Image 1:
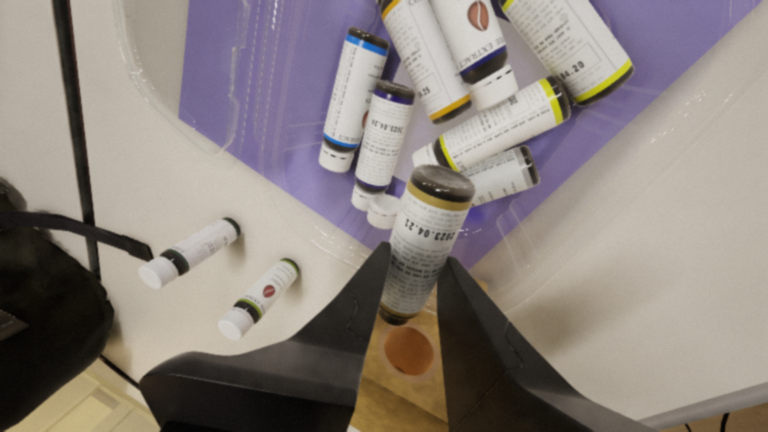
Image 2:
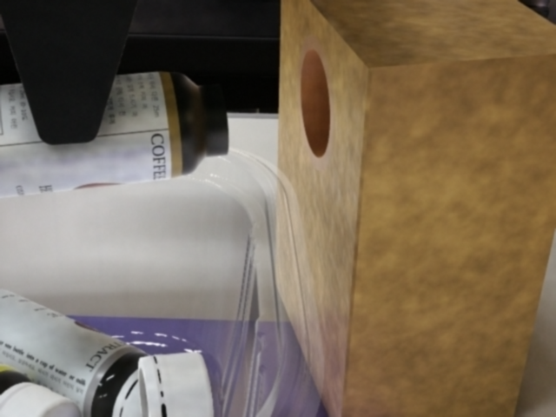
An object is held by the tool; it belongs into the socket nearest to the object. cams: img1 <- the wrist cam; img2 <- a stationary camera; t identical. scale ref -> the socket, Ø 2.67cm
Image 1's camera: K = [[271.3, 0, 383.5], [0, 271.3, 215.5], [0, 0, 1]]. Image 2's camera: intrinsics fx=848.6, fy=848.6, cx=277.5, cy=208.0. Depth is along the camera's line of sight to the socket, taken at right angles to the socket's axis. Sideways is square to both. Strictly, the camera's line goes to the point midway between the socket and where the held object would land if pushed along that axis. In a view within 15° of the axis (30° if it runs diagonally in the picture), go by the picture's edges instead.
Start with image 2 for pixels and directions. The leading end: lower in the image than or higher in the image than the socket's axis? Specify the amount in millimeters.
Lower, 2.0 mm

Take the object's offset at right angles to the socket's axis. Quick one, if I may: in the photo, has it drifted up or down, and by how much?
Down, 2.0 mm

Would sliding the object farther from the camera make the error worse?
No

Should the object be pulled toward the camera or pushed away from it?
pushed

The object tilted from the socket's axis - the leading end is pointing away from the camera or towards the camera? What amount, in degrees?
Towards, 1 degree

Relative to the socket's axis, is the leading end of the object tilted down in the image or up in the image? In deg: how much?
Up, 1 degree

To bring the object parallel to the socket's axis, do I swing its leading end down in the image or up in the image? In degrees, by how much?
Down, 1 degree
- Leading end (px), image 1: (394, 311)
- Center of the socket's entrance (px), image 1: (409, 349)
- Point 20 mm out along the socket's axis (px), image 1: (420, 325)
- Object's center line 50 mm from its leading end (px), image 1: (427, 223)
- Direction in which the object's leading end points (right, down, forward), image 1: [-0.23, 0.84, 0.50]
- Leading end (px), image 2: (222, 119)
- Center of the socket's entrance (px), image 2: (314, 103)
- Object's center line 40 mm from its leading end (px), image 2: (38, 137)
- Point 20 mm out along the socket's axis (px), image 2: (234, 110)
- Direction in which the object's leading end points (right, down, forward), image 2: [0.97, -0.12, 0.19]
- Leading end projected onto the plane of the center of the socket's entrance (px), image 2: (331, 110)
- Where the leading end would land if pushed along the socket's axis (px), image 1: (382, 343)

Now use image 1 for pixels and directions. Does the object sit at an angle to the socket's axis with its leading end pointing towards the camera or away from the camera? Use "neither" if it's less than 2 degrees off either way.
neither
